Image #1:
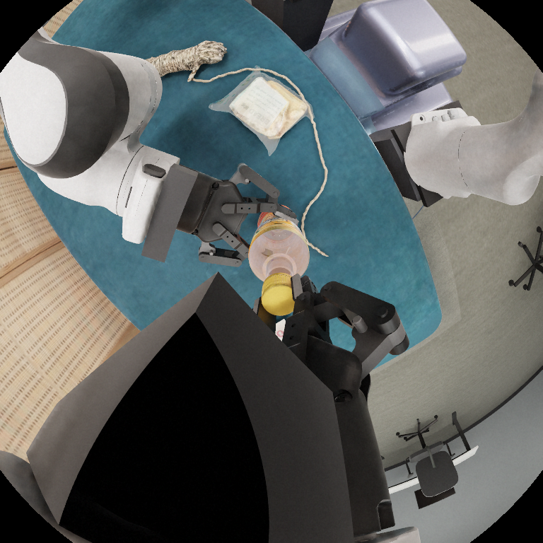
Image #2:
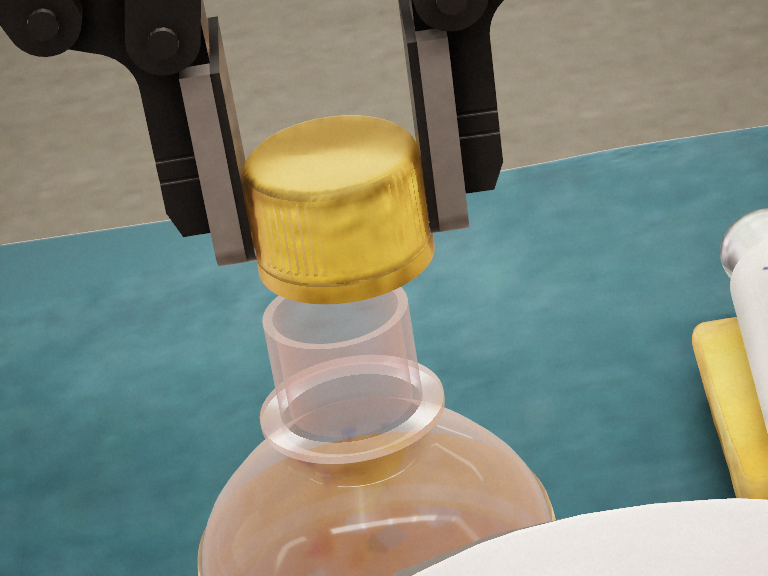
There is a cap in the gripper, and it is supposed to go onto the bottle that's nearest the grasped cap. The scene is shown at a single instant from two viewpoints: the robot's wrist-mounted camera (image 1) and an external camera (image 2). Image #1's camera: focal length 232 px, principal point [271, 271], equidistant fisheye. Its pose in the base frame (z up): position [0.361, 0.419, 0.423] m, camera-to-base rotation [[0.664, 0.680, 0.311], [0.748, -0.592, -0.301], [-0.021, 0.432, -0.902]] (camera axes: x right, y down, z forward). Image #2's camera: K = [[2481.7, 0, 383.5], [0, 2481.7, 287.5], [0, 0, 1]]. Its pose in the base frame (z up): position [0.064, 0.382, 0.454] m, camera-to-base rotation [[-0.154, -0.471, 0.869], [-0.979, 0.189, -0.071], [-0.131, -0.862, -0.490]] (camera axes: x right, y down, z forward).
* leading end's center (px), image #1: [280, 288]
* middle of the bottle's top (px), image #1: [279, 278]
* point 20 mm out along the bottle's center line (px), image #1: [280, 290]
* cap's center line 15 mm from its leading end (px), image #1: [280, 297]
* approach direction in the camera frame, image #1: [0.02, -0.43, 0.90]
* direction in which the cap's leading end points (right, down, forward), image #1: [0.03, -0.41, 0.91]
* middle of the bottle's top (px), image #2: [335, 309]
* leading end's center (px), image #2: [346, 257]
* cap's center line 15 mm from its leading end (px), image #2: [333, 180]
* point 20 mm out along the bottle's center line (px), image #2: [318, 207]
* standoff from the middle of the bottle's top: 7.3 mm
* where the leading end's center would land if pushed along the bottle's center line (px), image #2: [352, 293]
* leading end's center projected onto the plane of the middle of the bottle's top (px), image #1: [280, 284]
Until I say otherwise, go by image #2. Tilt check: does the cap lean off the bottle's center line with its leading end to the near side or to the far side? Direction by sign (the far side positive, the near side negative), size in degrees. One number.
1
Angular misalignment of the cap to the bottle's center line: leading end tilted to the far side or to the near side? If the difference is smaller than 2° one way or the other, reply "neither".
neither
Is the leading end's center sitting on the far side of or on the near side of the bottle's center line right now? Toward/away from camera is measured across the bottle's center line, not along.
far side
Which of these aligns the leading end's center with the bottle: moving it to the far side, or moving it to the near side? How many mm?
near side, 4.6 mm
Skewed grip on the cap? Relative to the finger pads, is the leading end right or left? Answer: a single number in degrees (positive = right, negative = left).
0
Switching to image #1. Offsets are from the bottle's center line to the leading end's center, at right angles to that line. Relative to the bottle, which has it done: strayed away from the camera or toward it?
away
